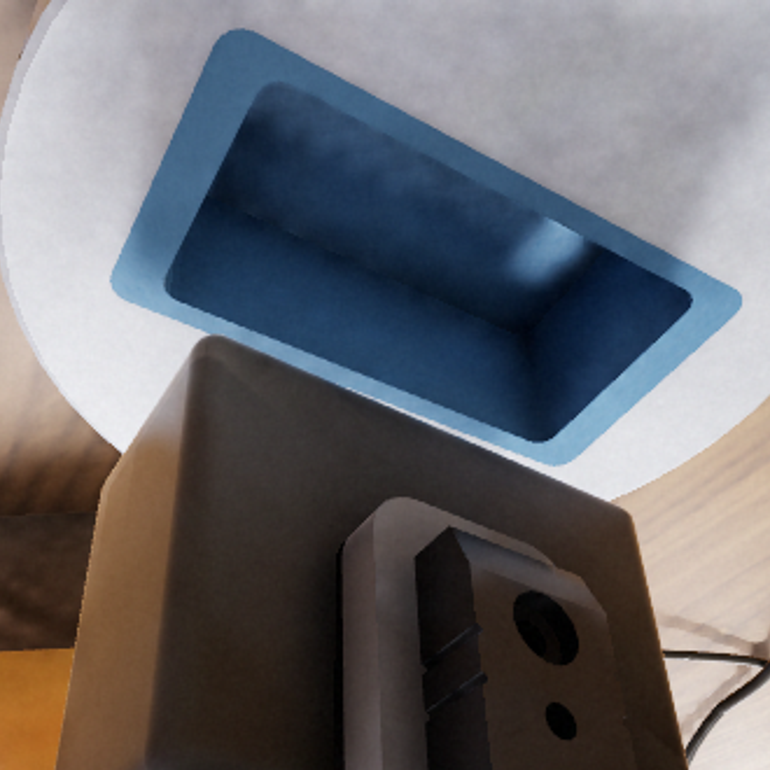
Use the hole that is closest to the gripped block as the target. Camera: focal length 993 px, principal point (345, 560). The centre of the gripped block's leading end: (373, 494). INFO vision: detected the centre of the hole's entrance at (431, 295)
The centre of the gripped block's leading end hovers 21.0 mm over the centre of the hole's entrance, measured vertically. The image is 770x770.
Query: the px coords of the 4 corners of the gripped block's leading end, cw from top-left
(206, 317), (636, 505), (487, 614), (100, 482)
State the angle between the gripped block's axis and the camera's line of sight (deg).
51°
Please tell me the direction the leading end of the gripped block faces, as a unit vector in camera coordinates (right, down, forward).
[-0.01, -0.82, 0.57]
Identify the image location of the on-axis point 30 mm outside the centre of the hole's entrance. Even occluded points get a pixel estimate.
(452, 488)
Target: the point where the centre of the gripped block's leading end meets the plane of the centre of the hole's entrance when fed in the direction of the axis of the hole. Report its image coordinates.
(367, 368)
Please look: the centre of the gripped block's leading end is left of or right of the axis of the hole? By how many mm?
left, 9 mm
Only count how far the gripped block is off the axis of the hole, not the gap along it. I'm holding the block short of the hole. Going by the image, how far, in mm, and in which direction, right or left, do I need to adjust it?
9 mm, right
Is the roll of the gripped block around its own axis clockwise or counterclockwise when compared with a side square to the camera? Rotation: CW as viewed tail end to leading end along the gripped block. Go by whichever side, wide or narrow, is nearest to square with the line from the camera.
clockwise
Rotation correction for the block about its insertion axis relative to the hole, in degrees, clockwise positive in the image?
-2
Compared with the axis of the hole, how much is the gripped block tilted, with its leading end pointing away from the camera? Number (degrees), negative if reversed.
0
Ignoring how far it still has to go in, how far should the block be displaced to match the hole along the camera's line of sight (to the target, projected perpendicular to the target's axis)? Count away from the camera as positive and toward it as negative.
-11 mm
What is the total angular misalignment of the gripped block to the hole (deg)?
1°
